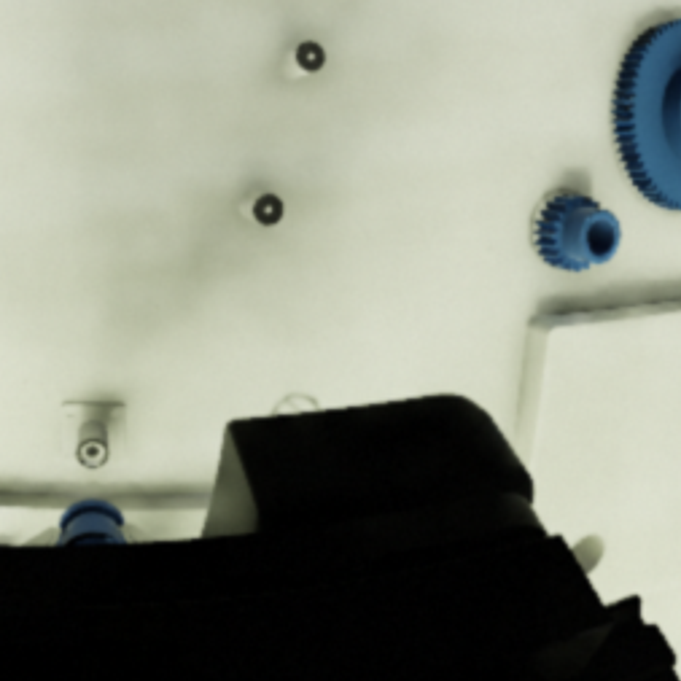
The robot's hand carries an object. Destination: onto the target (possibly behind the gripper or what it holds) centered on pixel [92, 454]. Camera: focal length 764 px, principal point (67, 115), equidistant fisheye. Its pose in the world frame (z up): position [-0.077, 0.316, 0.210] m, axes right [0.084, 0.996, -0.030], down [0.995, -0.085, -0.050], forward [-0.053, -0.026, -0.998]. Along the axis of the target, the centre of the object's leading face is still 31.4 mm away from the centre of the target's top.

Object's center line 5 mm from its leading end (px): (92, 537)
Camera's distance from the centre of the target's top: 20.2 cm
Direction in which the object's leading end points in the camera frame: [0.01, 0.04, 1.00]
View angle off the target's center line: 22.5 degrees
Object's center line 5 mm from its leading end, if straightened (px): (92, 536)
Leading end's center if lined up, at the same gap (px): (92, 507)
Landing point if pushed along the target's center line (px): (92, 471)

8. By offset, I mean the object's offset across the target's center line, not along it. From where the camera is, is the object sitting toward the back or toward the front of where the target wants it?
back

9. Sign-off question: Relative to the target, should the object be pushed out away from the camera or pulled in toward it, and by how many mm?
In toward the camera, 4.8 mm

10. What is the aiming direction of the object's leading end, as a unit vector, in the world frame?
[-0.01, -0.01, -1.00]

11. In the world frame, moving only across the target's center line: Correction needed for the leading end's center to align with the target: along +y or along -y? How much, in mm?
0.5 mm +y

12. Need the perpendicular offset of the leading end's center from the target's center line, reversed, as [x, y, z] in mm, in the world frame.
[-4.8, 0.5, 0.0]

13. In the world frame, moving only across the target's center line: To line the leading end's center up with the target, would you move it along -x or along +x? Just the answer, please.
-x
